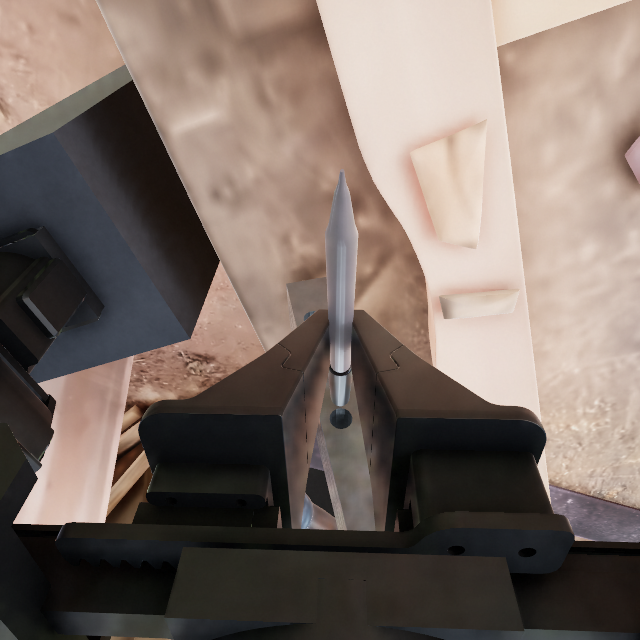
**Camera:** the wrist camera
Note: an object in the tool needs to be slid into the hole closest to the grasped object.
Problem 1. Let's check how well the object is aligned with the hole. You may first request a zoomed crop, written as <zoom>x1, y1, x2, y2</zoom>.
<zoom>300, 330, 410, 440</zoom>
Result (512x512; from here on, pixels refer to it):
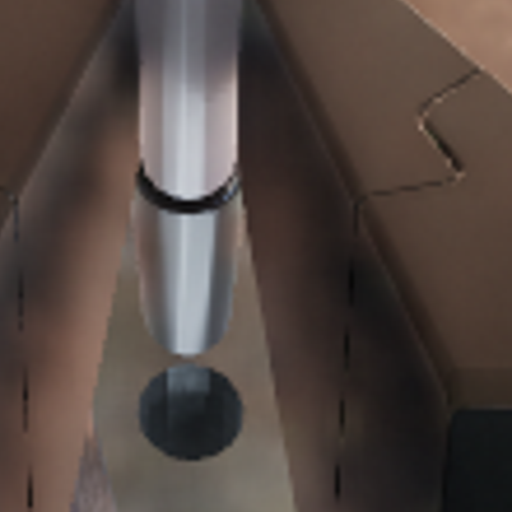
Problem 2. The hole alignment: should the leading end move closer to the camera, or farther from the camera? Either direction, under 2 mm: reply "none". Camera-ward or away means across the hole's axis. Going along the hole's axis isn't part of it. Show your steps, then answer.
Leading end at [187, 317], hole at [190, 411]
Gap along the axis ≈ 8.3 mm
Pushed straight in, it lands at [185, 359]
Its miss has a component of 52.5 px farther from the camera
Scale that way ≈ 9.16 px/mm
Offset = 52.5 / 9.16 = 5.7 mm
Answer: closer
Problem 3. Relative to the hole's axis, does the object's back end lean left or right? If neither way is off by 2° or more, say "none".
none
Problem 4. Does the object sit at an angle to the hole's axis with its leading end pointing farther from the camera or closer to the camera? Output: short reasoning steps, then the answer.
Leading end at [187, 317]
50 mm back along its center line: [189, 123]
If it were straight, that would be at [198, 1]
The difference has a component of 113.3 px closer to the camera
At about 10.39 px/mm, that's 113.3 / 10.39 = 10.9 mm
Its back end leans asin(10.9 / 50) = 13° that way, so its leading end points farther from the camera
Answer: farther
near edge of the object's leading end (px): [185, 359]
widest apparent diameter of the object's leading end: 88 px
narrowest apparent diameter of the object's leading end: 83 px
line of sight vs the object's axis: 17°
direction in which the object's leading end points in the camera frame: [0.03, 0.44, 0.90]
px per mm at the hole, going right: 10.3
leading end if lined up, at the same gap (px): [192, 370]
